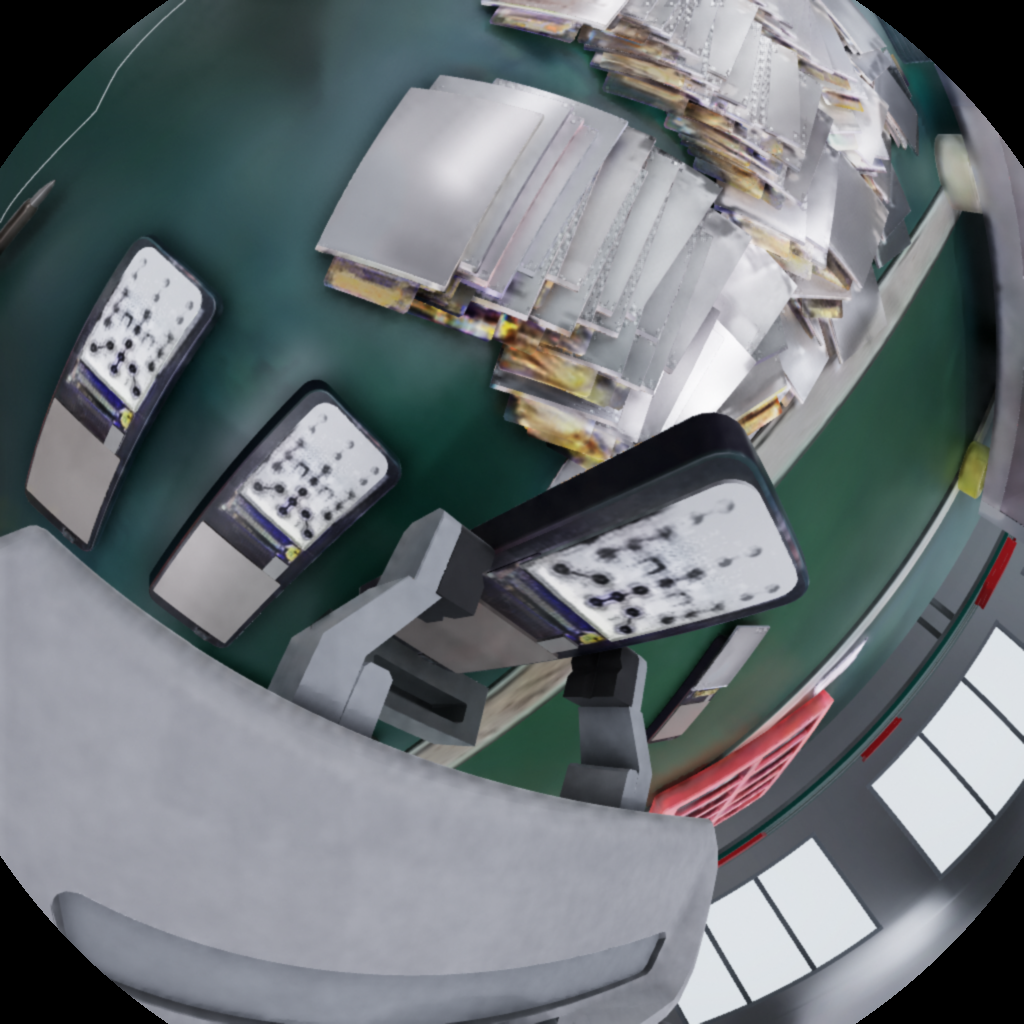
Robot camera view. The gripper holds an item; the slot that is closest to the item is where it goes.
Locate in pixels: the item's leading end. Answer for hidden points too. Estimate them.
(404, 635)
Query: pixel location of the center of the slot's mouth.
(420, 692)
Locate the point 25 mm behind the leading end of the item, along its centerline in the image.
(443, 625)
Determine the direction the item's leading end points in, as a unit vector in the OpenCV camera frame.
[-0.69, 0.35, 0.63]
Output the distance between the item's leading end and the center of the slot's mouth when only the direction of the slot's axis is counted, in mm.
15.3
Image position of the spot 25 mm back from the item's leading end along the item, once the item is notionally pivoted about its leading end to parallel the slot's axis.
(448, 625)
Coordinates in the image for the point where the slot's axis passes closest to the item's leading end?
(444, 691)
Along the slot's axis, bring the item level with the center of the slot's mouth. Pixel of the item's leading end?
(383, 640)
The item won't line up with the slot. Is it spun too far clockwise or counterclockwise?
It's spun 2° too far clockwise.
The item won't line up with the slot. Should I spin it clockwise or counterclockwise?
Spin it 2° counterclockwise.
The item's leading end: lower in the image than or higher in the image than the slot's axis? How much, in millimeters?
23.5 mm higher
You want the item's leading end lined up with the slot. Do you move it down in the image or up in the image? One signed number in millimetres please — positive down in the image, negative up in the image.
23.5
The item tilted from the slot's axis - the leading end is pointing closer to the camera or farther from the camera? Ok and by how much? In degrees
5 deg farther
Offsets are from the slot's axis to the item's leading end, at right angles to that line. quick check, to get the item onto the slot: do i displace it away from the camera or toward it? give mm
away from the camera, 14.5 mm
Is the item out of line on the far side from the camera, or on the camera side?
On the camera side, 14.5 mm.
